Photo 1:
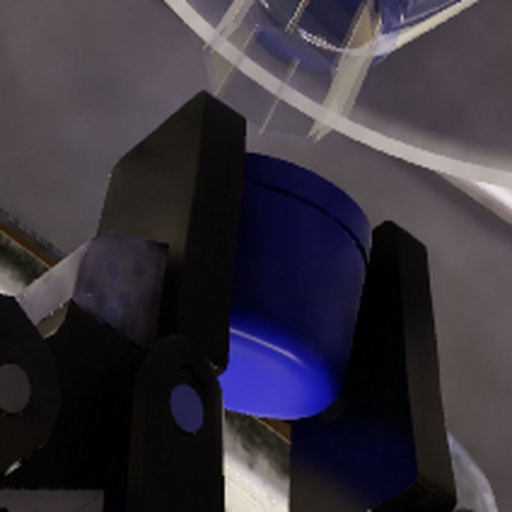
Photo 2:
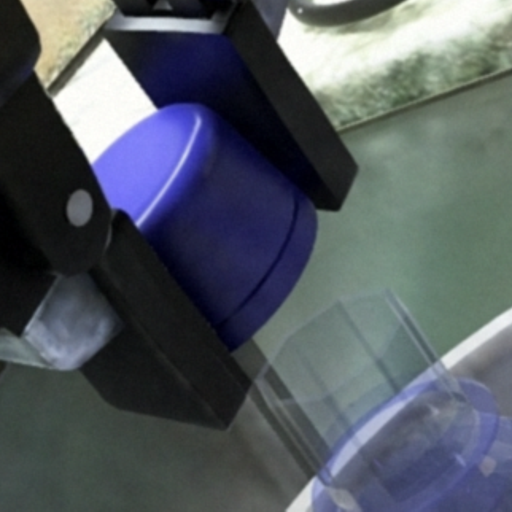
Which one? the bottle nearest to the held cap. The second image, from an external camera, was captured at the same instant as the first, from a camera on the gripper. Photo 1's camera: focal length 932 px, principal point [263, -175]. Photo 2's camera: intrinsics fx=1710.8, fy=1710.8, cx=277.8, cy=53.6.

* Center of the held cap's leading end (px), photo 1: [266, 212]
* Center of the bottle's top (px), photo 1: [273, 83]
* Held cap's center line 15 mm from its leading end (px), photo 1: [238, 315]
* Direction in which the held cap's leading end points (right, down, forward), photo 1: [0.25, -0.62, 0.74]
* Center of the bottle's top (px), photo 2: [330, 346]
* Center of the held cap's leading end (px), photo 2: [231, 281]
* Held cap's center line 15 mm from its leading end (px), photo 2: [158, 214]
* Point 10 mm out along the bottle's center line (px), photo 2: [295, 294]
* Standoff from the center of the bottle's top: 19.7 mm
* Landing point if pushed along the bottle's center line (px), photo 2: [303, 385]
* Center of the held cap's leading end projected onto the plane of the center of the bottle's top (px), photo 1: [310, 117]

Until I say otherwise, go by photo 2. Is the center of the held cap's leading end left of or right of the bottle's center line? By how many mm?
6.4 mm left

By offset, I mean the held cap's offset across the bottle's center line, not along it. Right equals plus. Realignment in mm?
6.4 mm

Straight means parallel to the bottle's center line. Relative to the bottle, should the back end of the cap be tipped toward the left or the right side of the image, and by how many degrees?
Toward the right side, 11 degrees

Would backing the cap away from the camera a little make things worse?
No

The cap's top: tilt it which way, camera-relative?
Away from the camera.
